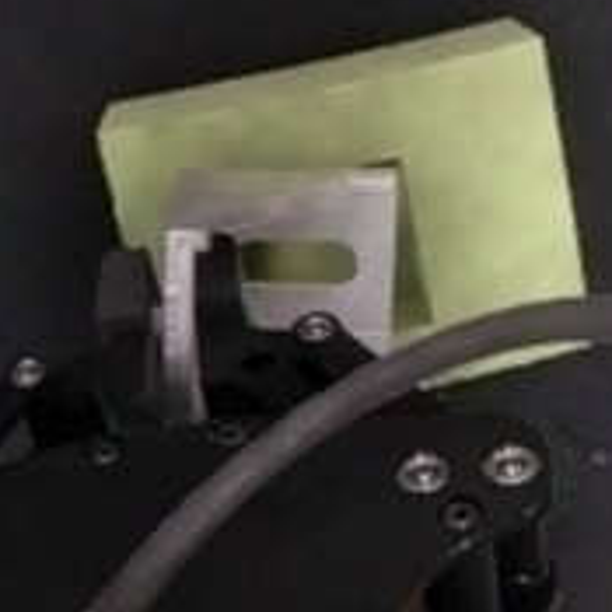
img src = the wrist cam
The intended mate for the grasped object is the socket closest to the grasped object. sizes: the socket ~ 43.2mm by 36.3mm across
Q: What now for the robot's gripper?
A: Roll the grasped object 13 degrees anticlockwise, as seen from its tail end. Shift the grasped object 0.48 cm to the right and 0.72 cm away from the viewer. Then push it straight in.
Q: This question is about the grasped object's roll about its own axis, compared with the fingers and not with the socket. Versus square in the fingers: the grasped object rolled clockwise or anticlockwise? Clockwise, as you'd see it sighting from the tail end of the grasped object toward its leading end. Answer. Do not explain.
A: Clockwise
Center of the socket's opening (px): (309, 266)
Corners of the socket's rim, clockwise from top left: (178, 203), (401, 156), (434, 323), (219, 368)
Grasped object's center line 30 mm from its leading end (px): (289, 313)
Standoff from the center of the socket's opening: 0.96 cm
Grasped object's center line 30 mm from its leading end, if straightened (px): (289, 317)
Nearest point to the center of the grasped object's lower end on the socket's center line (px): (312, 284)
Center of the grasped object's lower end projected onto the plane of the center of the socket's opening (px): (278, 236)
